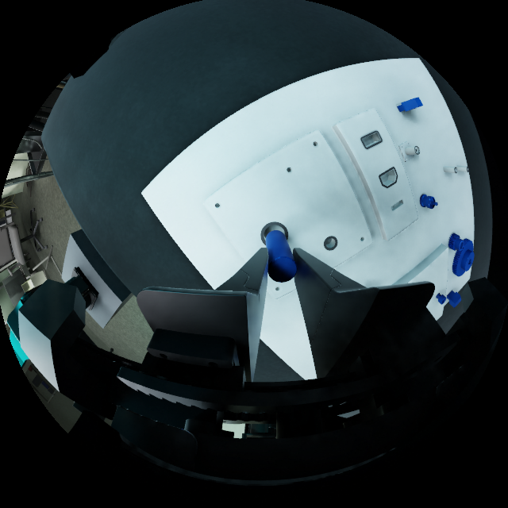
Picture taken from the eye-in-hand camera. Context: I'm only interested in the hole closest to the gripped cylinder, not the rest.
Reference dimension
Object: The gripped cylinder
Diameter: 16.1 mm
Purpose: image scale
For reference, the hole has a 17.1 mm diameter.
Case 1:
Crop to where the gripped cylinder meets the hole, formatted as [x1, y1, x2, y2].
[230, 190, 330, 290]
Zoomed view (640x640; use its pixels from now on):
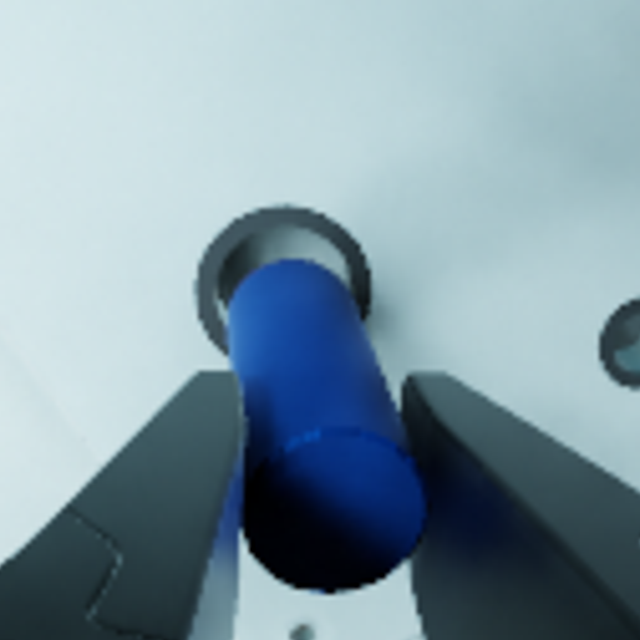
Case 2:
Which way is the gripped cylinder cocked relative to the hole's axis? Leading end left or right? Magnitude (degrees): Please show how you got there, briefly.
Leading end at (291,320)
30 mm back along its center line: (315,421)
If it were straight, that would be at (312,413)
The difference has a component of 1.2 px right
At about 10.09 px/mm, that's 1.2 / 10.09 = 0.1 mm
Its tail end leans asin(0.1 / 30) = 0° that way
Answer: 0 degrees
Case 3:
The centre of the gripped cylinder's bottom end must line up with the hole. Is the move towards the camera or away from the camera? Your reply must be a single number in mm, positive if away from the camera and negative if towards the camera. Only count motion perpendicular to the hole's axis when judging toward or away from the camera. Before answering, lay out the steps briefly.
Leading end at (291,320), hole at (283,292)
Gap along the axis ≈ 3.4 mm
Pushed straight in, it lands at (289,311)
Its miss has a component of 20.3 px away from the camera
Scale that way ≈ 7.6 px/mm
Offset = 20.3 / 7.6 = 2.7 mm
Answer: -2.7
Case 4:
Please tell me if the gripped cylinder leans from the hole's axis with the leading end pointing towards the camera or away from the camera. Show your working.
Leading end at (291,320)
30 mm back along its center line: (315,421)
If it were straight, that would be at (312,413)
The difference has a component of 8.4 px away from the camera
At about 9.29 px/mm, that's 8.4 / 9.29 = 0.9 mm
Its tail end leans asin(0.9 / 30) = 2° that way, so its leading end points towards the camera
Answer: towards
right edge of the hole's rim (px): (351,277)
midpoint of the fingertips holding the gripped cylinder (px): (301,423)
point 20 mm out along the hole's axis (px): (295,344)
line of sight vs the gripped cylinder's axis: 20 degrees
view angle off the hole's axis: 17 degrees
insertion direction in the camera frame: [0.05, -0.38, 0.92]
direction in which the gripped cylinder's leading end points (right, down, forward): [0.04, -0.41, 0.91]
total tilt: 2 degrees
